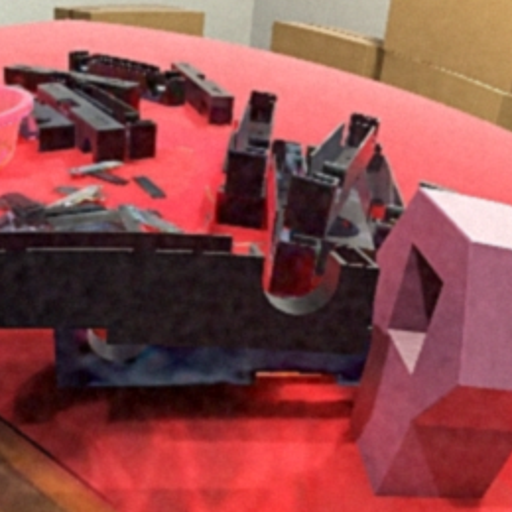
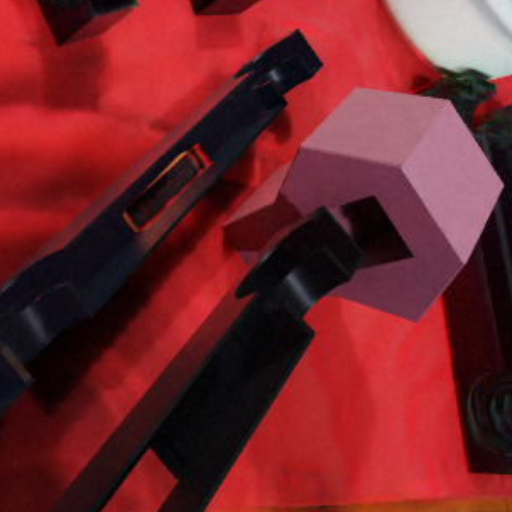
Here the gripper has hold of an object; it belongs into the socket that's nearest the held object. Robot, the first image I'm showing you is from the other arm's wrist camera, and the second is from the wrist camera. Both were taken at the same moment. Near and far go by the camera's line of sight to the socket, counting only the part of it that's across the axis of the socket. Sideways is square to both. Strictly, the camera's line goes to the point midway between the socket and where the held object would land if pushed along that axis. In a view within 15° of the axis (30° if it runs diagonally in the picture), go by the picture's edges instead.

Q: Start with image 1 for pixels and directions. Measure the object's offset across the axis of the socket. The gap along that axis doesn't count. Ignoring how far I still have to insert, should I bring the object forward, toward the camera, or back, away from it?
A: I should bring it forward.
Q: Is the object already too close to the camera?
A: No
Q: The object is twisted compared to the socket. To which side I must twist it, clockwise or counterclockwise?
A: Clockwise
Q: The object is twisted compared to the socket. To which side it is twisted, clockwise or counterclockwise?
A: Counterclockwise
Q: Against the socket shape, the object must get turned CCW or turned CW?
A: CW
